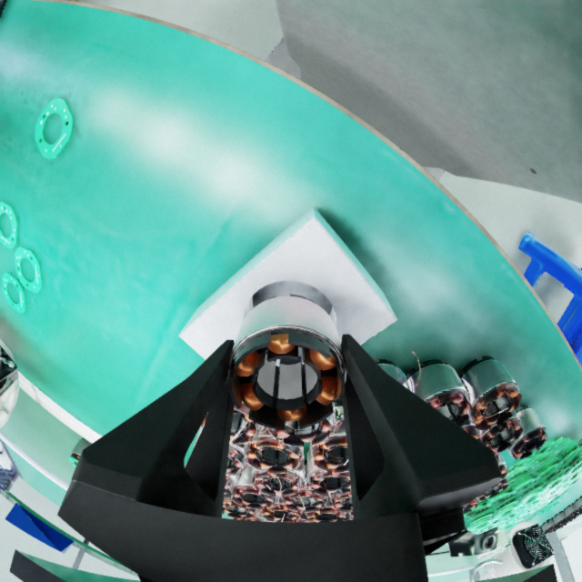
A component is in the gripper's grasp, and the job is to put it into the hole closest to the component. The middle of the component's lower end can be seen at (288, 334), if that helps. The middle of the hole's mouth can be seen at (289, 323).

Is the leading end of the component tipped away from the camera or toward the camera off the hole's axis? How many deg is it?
Away, 5°

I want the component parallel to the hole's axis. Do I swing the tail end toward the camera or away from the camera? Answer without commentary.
Away

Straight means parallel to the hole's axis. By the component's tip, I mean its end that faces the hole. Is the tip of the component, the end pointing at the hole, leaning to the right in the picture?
No

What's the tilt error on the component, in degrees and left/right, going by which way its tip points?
2° left

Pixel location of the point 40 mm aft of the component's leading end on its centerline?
(286, 389)

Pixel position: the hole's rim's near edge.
(294, 280)

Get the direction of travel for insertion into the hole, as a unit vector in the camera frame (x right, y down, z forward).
[0.06, -0.42, 0.91]

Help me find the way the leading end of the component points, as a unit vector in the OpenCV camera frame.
[0.01, -0.34, 0.94]

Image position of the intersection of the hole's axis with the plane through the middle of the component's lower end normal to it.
(288, 334)
